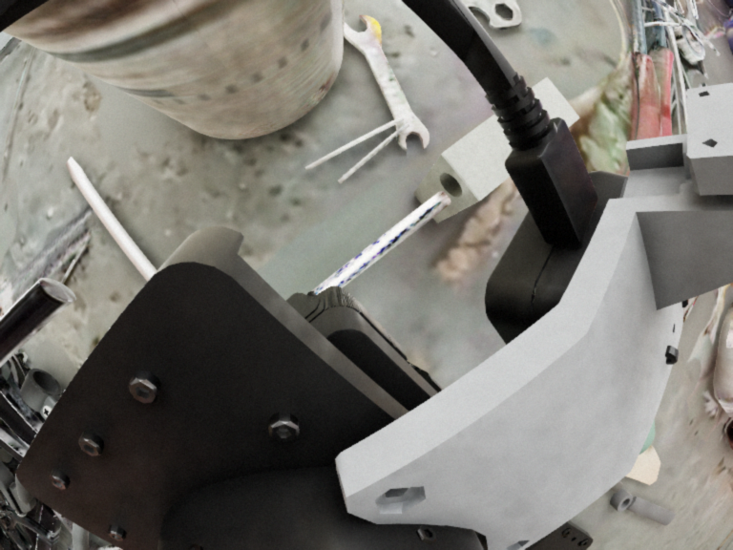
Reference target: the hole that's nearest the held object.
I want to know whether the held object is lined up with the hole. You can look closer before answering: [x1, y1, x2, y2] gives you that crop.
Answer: [320, 130, 490, 300]
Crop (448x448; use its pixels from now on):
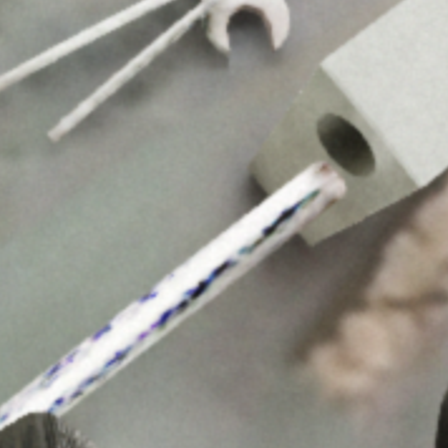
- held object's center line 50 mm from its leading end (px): [59, 388]
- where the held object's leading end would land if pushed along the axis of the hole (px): [356, 158]

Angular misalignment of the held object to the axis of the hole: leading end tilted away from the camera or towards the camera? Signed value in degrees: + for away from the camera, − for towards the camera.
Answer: -6

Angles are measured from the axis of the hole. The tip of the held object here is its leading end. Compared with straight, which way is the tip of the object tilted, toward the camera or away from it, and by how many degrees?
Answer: Toward the camera, 6°

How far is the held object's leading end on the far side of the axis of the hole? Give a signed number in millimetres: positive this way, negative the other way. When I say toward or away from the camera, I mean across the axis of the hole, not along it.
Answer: -0.4
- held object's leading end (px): [332, 177]
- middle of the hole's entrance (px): [345, 145]

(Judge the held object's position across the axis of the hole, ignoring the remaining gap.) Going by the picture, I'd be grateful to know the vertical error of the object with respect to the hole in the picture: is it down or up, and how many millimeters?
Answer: Down, 2.4 mm

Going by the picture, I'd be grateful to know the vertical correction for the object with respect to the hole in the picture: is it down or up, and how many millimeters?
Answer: Up, 2.4 mm
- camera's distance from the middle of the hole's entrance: 14.0 cm
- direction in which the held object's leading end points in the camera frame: [0.79, -0.61, -0.12]
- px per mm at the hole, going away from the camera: 2.1
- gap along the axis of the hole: 4.7 mm
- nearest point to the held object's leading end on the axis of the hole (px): [321, 164]
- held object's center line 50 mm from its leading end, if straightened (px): [59, 396]
